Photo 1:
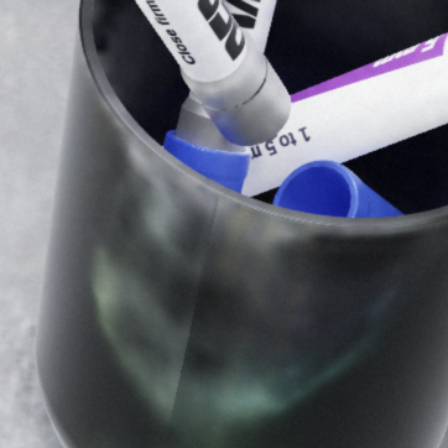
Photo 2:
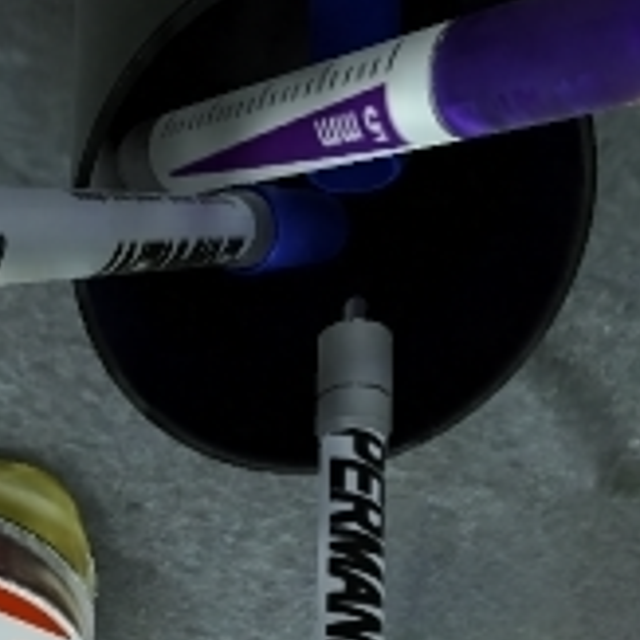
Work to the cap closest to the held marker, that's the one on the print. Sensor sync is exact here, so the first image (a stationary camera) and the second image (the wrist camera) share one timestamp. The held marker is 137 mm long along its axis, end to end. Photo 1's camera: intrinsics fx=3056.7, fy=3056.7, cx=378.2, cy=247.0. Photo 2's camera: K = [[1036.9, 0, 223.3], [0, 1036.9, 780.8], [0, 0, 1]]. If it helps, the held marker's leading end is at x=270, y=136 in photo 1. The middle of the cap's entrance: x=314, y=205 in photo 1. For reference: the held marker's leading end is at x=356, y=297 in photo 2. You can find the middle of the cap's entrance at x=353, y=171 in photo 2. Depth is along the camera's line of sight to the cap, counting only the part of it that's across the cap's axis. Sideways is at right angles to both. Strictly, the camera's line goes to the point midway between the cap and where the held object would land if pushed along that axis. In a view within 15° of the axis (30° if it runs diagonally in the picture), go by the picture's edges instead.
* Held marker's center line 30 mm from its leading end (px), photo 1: x=205, y=39
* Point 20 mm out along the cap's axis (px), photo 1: x=258, y=165
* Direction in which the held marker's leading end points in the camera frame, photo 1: [0.31, 0.48, 0.82]
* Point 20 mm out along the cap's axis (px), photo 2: x=353, y=288
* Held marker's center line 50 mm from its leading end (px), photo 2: x=350, y=573
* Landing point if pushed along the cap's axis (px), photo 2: x=356, y=157
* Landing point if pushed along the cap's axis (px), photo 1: x=335, y=184
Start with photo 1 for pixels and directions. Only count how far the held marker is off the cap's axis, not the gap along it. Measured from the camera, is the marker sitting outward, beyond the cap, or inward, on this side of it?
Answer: Inward
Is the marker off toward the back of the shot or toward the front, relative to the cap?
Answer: Toward the front
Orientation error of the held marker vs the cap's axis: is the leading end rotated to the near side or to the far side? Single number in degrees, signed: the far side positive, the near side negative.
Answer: 0
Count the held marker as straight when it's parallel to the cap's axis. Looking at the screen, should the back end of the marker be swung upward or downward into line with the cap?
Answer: downward
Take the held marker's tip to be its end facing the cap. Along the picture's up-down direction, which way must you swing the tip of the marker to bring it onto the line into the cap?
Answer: Upward
